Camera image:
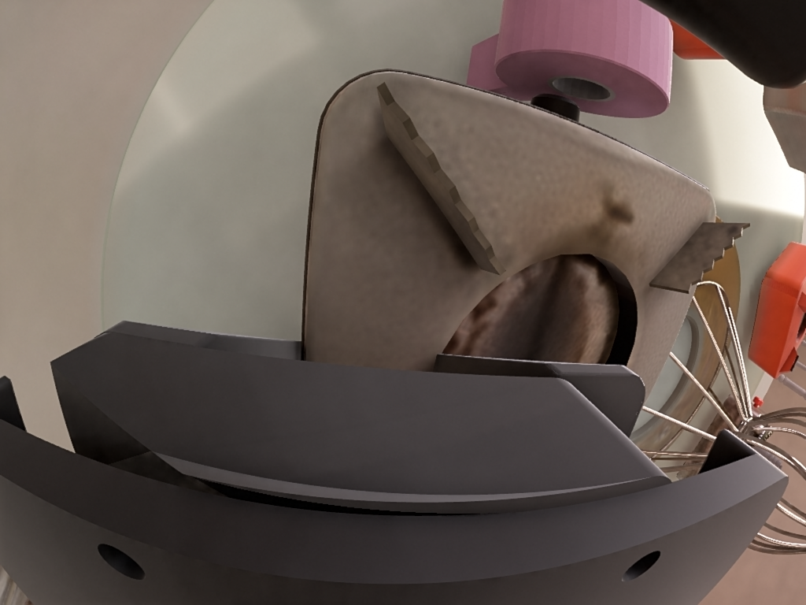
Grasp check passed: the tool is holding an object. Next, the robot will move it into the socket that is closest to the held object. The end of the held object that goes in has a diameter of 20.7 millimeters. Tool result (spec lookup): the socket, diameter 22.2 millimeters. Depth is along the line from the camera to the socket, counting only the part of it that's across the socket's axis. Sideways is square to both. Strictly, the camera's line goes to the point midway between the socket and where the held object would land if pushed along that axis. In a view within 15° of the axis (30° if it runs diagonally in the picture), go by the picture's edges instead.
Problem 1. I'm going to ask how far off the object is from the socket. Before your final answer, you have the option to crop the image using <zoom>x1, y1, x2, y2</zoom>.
<zoom>390, 50, 660, 320</zoom>
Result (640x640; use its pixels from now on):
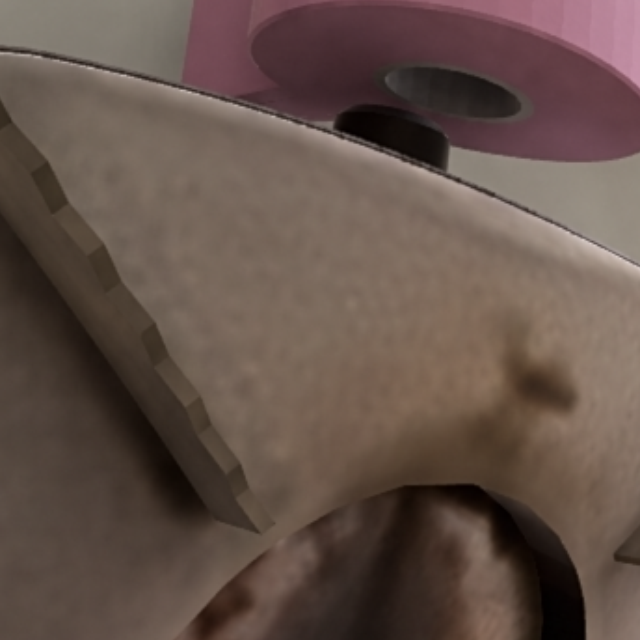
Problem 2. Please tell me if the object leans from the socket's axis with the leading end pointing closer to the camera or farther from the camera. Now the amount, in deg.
Closer, 3°
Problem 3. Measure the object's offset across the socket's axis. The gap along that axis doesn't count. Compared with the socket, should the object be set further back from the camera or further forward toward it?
Further forward
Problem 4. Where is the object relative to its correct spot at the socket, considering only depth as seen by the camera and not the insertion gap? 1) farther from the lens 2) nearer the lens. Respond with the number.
1
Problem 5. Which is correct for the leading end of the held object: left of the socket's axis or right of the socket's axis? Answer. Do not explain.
Left
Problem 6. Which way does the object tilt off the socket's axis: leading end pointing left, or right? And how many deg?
Right, 1°
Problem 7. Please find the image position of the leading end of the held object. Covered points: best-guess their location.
[394, 118]
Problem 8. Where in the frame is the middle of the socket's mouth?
[453, 93]
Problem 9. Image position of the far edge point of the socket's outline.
[448, 113]
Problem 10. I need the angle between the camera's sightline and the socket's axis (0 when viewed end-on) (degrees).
71°
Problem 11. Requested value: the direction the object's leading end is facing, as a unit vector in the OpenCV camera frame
[0.15, -0.91, -0.39]
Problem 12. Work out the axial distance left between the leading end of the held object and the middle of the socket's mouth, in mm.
4.0 mm
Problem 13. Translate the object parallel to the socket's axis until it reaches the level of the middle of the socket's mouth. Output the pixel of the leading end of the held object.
[397, 96]
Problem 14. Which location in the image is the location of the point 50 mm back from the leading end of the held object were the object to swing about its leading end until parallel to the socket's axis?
[345, 402]
